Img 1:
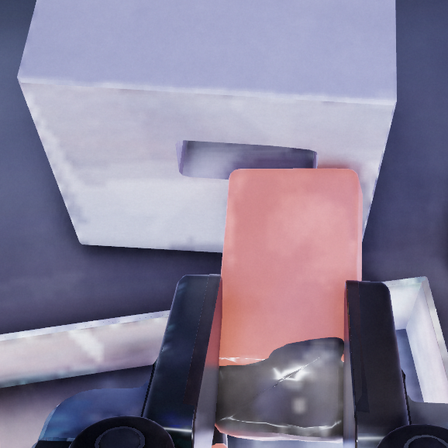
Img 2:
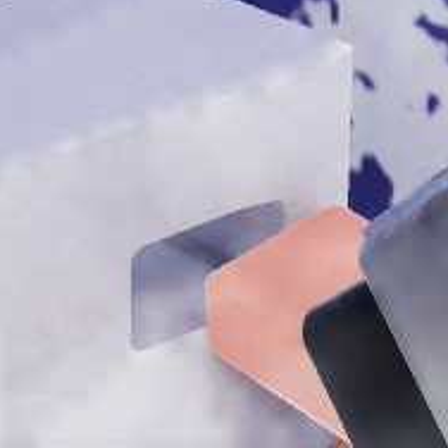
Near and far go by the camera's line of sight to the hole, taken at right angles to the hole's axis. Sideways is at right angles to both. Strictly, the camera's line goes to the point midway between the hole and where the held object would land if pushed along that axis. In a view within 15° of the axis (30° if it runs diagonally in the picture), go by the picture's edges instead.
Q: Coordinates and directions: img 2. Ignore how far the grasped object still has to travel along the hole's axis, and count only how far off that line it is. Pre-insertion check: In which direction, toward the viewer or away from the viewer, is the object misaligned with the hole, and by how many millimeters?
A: Away from the viewer, 8 mm
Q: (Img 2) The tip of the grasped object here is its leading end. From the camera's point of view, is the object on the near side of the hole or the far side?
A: The far side.
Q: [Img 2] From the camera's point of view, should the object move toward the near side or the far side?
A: Toward the near side.
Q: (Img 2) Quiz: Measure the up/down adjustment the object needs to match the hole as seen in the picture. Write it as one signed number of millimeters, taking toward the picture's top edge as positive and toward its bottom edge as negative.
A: -4 mm
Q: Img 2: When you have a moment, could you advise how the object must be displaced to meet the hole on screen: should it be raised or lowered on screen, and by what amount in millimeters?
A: Lowered, 4 mm
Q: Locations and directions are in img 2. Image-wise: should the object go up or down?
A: Down
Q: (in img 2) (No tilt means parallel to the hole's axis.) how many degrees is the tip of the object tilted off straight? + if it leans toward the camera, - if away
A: +4°
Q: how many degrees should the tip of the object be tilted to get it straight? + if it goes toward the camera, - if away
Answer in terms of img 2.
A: -4°
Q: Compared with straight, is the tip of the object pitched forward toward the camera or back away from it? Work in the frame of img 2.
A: The tip is pitched forward toward the camera.
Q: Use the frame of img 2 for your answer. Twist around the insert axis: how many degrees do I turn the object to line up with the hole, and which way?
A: 10°, clockwise
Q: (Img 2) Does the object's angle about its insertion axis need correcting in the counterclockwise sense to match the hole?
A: No.
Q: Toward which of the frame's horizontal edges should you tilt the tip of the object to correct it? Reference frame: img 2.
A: Toward the bottom edge
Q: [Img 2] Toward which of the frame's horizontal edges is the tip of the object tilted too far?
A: Toward the top edge
